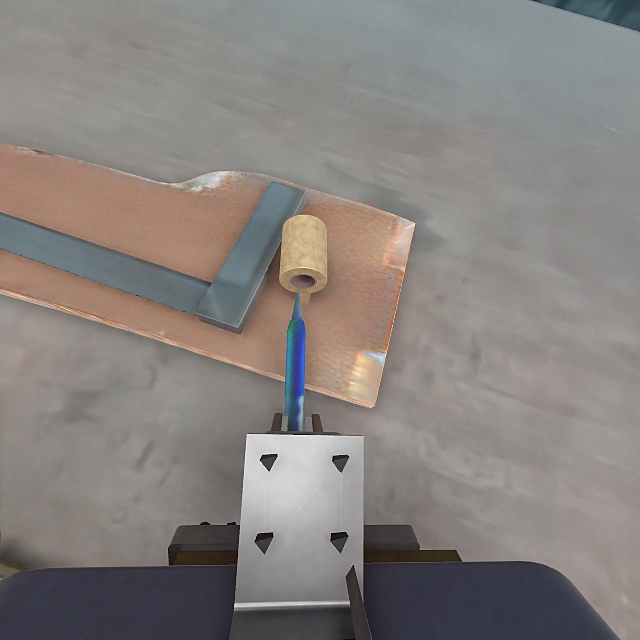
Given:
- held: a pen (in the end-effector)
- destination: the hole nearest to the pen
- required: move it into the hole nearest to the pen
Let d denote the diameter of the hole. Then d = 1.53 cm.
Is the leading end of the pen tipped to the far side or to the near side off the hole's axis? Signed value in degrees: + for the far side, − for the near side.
-12

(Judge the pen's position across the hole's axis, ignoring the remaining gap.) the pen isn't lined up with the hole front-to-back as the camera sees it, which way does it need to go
back, away from the camera

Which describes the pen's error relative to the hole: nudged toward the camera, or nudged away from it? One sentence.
It's nudged toward the camera.

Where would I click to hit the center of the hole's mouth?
(303, 281)

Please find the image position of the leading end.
(297, 292)

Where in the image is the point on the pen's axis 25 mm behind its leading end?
(296, 331)

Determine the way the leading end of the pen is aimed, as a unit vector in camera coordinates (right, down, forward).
[0.01, -0.97, 0.23]

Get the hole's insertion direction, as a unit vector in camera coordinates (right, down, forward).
[0.00, -0.90, 0.43]

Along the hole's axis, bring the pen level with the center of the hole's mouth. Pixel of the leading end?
(298, 278)

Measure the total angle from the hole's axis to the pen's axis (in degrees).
12°
